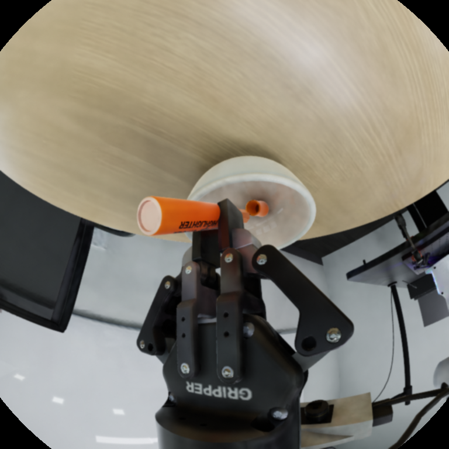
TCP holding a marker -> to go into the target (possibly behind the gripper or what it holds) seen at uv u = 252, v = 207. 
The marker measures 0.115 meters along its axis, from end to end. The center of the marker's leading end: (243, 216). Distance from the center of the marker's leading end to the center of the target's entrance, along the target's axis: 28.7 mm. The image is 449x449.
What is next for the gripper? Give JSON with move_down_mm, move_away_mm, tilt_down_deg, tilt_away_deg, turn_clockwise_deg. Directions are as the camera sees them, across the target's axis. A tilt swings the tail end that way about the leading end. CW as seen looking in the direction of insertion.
{"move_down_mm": -9.3, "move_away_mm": 2.7, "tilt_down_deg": 0, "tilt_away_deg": 4, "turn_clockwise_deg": 0}
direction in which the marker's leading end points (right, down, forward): [0.45, -0.03, 0.89]
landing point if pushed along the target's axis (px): (254, 216)
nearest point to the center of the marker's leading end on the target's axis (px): (241, 206)
